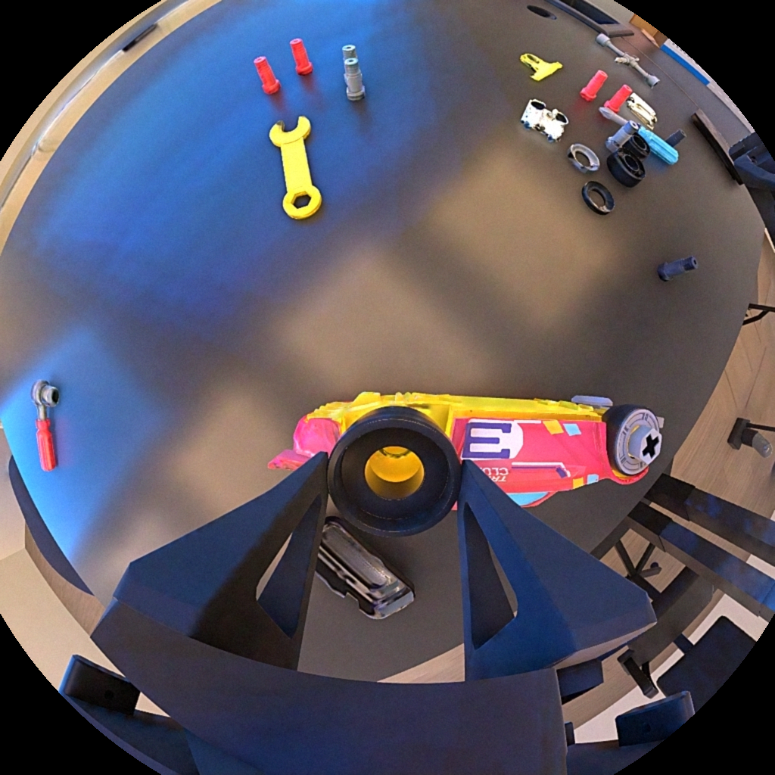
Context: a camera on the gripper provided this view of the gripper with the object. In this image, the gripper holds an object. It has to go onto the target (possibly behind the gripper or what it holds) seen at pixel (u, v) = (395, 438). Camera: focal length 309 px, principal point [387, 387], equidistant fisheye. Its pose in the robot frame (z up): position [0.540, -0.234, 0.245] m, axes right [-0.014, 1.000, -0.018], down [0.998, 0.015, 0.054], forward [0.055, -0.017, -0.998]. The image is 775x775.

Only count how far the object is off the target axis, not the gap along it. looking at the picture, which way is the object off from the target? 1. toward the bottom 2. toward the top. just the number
1
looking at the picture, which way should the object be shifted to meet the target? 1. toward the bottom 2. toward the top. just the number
2
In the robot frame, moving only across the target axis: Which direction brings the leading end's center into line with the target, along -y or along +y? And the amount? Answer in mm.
0 mm
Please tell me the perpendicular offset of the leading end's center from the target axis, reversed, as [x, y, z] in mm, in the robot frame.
[-4.7, 0.3, 0.0]
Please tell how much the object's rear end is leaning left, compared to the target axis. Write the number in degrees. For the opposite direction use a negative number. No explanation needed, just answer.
2
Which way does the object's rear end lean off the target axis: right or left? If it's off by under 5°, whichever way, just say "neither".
neither
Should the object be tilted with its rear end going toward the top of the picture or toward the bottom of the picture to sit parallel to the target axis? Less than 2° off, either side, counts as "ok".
Up
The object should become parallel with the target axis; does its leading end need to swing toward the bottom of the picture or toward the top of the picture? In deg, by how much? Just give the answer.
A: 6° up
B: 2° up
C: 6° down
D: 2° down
C
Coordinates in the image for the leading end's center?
[395, 458]
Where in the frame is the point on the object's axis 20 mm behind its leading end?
[393, 479]
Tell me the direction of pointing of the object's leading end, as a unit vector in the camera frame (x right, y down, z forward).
[0.05, -0.16, 0.99]
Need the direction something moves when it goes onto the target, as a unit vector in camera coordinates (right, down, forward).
[0.02, -0.05, 1.00]
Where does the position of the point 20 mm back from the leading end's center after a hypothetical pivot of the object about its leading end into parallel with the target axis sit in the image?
[395, 474]
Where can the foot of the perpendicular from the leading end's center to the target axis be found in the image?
[396, 447]
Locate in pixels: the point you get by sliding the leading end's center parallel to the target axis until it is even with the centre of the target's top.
[394, 448]
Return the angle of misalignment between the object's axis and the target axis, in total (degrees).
6°
